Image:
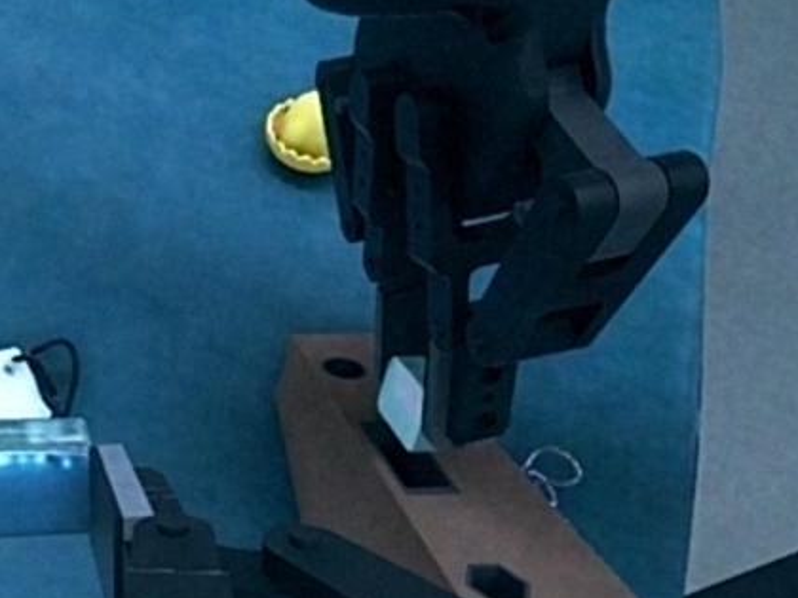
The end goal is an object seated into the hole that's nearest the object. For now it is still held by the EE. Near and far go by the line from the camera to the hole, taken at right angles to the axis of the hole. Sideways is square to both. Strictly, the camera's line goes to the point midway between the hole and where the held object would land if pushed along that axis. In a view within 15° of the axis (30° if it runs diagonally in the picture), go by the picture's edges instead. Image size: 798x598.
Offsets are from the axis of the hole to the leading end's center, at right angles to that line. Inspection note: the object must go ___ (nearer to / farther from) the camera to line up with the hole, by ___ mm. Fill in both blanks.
Nearer to, 9.6 mm
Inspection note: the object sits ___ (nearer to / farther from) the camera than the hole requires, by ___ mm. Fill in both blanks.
Farther from, 9.6 mm
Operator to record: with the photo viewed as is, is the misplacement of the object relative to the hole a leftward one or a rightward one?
Leftward
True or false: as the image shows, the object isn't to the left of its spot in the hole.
False
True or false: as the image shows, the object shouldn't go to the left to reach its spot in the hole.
True
